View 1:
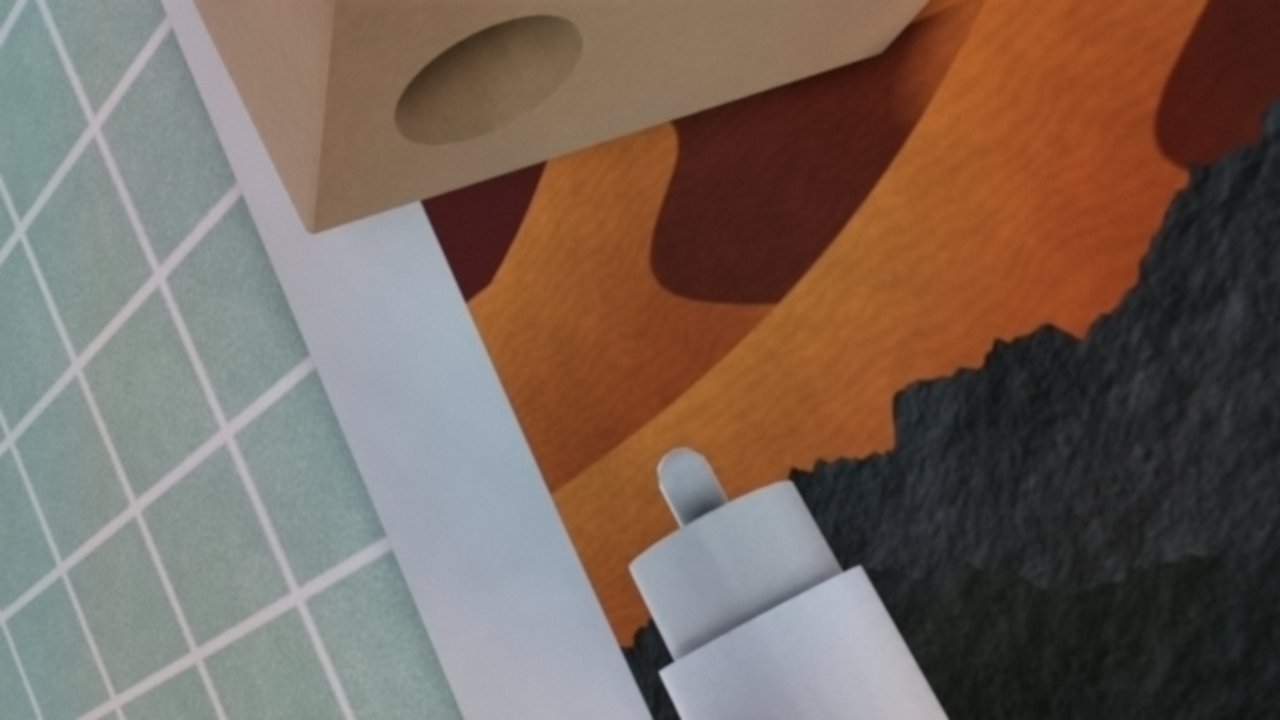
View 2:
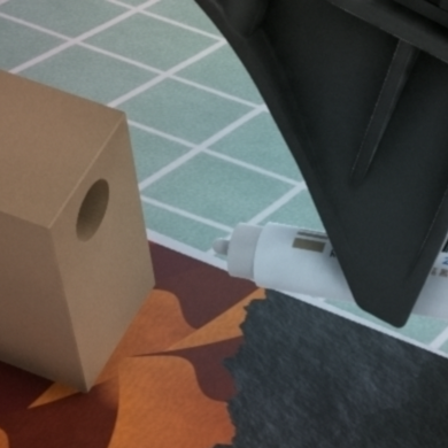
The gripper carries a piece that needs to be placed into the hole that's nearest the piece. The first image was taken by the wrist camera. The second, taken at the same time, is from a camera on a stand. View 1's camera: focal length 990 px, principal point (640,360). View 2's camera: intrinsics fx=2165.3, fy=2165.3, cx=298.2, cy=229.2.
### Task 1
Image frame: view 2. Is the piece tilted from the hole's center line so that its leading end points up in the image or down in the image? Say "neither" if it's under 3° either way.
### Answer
Down
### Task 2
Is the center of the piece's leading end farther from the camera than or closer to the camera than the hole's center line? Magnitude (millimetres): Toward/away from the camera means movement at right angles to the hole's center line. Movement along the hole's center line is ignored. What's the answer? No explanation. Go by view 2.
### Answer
Closer, 0.9 mm
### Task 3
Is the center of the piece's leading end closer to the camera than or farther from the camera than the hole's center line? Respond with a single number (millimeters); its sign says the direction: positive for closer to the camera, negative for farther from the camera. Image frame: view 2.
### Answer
0.9
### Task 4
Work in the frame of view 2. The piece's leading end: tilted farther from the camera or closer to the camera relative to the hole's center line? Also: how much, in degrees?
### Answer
Closer, 1°
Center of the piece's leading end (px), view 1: (671,451)
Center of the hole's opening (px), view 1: (490,84)
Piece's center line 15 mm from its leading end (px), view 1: (772,642)
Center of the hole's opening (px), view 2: (92,210)
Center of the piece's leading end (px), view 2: (212,244)
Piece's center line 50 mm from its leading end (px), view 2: (413,280)
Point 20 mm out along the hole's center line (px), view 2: (165,236)
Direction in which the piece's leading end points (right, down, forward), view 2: [-0.95, -0.17, 0.28]
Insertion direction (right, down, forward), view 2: [-0.90, -0.32, 0.29]
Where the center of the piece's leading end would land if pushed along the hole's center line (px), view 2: (94,202)
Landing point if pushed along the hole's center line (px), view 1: (473,81)
